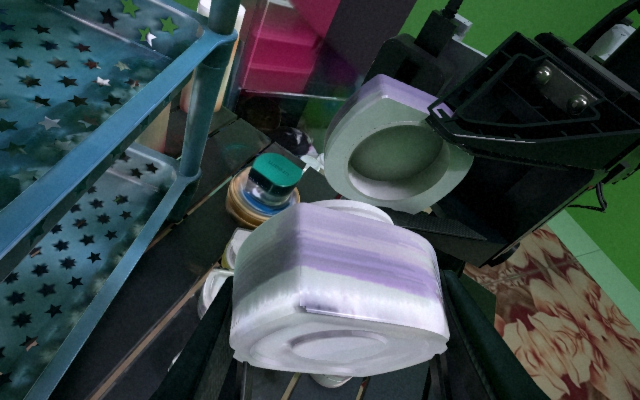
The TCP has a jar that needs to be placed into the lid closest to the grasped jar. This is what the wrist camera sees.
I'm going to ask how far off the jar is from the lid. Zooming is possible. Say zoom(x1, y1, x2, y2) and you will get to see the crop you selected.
zoom(120, 20, 500, 400)
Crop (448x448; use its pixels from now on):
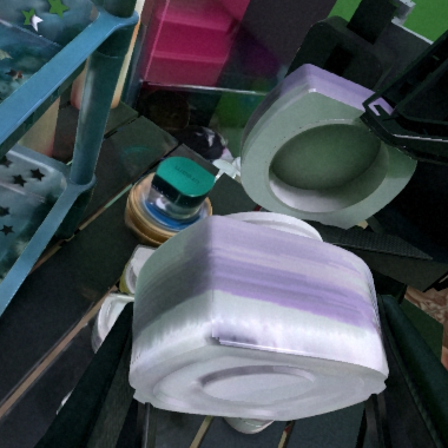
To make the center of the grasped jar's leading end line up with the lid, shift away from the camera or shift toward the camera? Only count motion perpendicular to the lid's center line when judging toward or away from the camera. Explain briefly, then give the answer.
Leading end at (252, 253), lid at (328, 172)
Gap along the axis ≈ 36.8 mm
Pushed straight in, it lands at (247, 156)
Its miss has a component of 27.6 px toward the camera
Scale that way ≈ 2.37 px/mm
Offset = 27.6 / 2.37 = 11.6 mm
Answer: away
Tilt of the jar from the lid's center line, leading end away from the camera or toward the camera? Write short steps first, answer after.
If it were straight, the jar would be seen about 53° from end-on
It's seen about 59° from end-on
Its back end leans 59 - 53 = 6° away from the camera, so its leading end points toward the camera
Answer: toward
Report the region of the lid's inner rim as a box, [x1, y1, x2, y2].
[268, 124, 389, 212]
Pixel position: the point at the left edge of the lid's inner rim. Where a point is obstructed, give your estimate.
(268, 181)
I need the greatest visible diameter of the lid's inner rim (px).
122 px
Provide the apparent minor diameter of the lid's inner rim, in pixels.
86 px
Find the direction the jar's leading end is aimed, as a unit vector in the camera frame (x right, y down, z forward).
[-0.02, -0.81, 0.59]
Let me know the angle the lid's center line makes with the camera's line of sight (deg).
44°
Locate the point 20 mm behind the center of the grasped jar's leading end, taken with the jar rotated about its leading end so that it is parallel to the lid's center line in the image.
(255, 326)
